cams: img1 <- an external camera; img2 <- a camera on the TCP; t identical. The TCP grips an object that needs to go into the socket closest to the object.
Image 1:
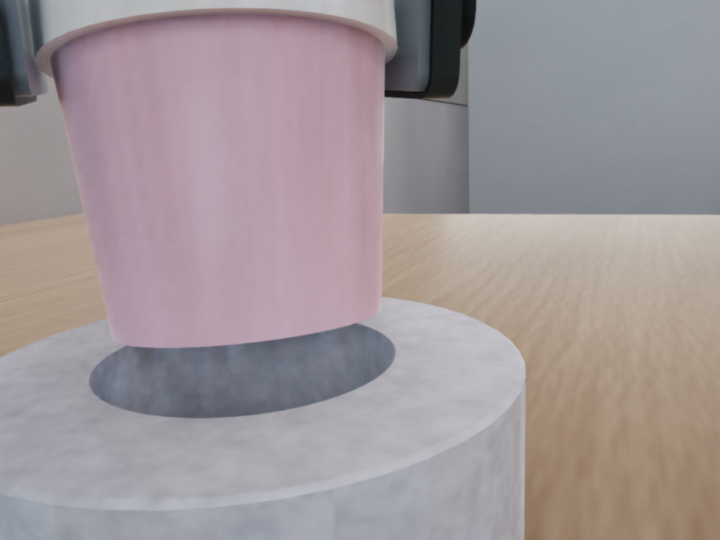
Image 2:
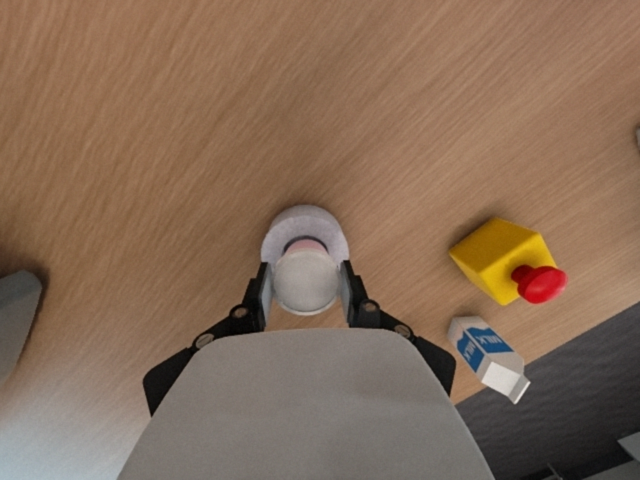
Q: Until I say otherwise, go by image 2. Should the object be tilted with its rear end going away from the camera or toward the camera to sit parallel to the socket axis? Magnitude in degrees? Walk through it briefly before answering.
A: Leading end at [306, 260]
50 mm back along its center line: [306, 284]
If it were straight, that would be at [306, 291]
The difference has a component of 6.4 px toward the camera
At about 1.04 px/mm, that's 6.4 / 1.04 = 6.2 mm
Its rear end leans asin(6.2 / 50) = 7° that way, so its leading end points away from the camera
So: Away, 7°
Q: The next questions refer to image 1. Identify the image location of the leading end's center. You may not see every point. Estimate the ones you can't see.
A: [251, 319]
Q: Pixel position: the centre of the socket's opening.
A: [247, 355]
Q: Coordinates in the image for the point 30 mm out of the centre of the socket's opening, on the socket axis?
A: [233, 177]
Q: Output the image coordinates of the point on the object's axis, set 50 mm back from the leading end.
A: [221, 14]
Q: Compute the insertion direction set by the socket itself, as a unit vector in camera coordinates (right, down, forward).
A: [0.04, 0.98, 0.20]
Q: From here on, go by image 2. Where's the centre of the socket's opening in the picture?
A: [305, 257]
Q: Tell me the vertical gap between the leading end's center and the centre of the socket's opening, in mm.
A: 6.2 mm
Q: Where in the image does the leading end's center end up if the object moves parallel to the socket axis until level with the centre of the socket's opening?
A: [306, 257]
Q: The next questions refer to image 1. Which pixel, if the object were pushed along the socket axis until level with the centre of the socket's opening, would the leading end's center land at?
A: [253, 354]
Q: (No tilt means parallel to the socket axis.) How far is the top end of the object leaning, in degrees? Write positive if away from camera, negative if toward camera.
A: +7°
